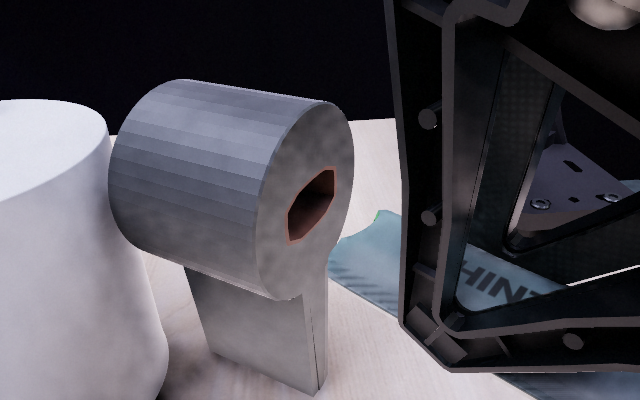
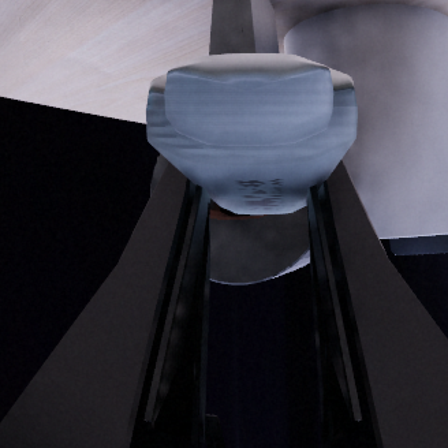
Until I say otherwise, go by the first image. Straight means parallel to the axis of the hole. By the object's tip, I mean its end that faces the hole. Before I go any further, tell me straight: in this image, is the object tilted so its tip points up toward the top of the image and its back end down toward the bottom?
Yes
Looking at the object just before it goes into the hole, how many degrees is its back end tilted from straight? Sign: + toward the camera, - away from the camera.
+8.3°
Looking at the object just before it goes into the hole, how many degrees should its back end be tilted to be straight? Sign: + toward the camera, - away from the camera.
-8.3°
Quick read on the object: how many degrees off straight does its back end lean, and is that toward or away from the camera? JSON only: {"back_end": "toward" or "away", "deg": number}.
{"back_end": "toward", "deg": 8.3}
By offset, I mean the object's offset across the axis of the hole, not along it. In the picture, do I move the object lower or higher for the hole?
Move it higher in the picture.
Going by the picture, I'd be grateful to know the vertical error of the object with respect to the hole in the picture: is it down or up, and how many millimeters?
Down, 6.8 mm
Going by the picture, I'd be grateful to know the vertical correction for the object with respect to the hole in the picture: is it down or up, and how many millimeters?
Up, 6.8 mm
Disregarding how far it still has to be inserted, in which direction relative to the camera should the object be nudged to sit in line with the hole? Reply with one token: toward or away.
away
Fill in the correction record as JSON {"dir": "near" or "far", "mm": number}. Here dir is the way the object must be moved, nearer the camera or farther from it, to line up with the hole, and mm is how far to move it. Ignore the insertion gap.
{"dir": "far", "mm": 11.6}
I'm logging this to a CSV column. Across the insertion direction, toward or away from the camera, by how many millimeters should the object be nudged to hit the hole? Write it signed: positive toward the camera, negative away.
-11.6
